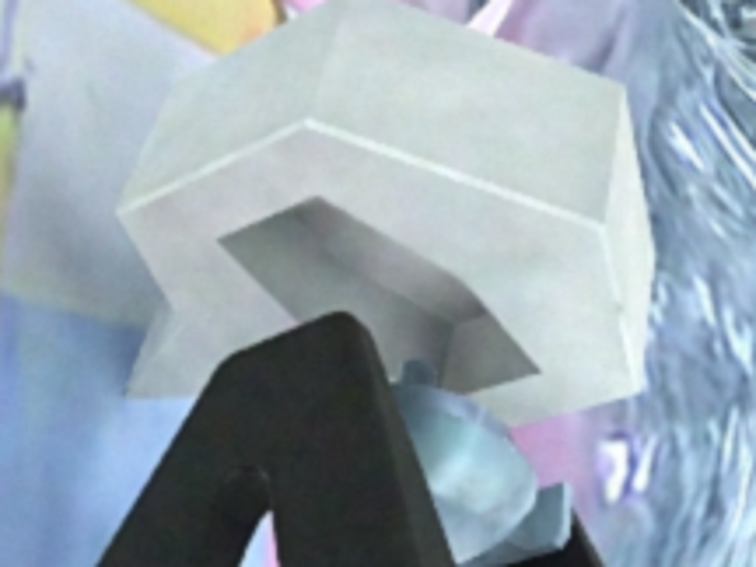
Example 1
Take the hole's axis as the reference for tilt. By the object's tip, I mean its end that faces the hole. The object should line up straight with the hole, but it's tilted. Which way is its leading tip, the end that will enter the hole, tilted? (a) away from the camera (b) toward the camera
a
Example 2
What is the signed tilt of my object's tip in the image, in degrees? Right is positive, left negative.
-5°
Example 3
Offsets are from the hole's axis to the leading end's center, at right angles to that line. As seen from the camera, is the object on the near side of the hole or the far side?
near
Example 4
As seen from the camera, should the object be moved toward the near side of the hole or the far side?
far
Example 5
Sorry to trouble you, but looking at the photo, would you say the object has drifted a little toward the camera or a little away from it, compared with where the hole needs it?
toward
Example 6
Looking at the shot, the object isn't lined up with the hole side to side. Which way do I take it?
Left
